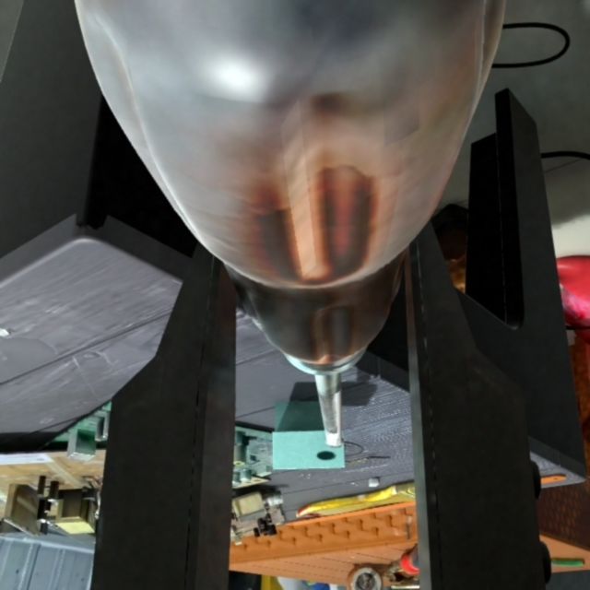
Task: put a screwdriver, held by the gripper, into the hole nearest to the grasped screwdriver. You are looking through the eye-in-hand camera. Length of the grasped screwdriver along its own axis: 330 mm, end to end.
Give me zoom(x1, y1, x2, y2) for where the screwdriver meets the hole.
zoom(280, 390, 380, 490)
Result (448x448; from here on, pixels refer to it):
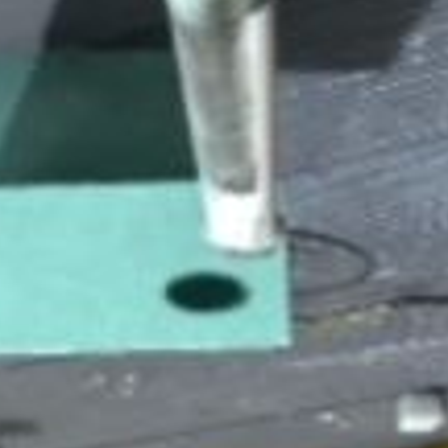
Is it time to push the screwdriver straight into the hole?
No. Tilt the screwdriver's rear end 3 degrees to the right and 6 degrees toward the bottom of the picture, pivoting on its leading end. Move the screwdriver 4 mm to the left and 4 mm toward the bottom of the picture. Then push it straight in.
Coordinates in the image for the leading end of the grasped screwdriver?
(246, 254)
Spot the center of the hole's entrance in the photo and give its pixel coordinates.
(207, 292)
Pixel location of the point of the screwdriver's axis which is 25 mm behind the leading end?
(243, 227)
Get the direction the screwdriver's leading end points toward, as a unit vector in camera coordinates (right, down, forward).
[0.06, 0.31, 0.95]
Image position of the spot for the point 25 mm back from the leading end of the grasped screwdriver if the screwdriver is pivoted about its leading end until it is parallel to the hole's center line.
(258, 253)
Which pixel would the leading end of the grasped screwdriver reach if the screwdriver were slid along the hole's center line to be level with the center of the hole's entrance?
(245, 254)
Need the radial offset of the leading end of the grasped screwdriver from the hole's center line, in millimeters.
6
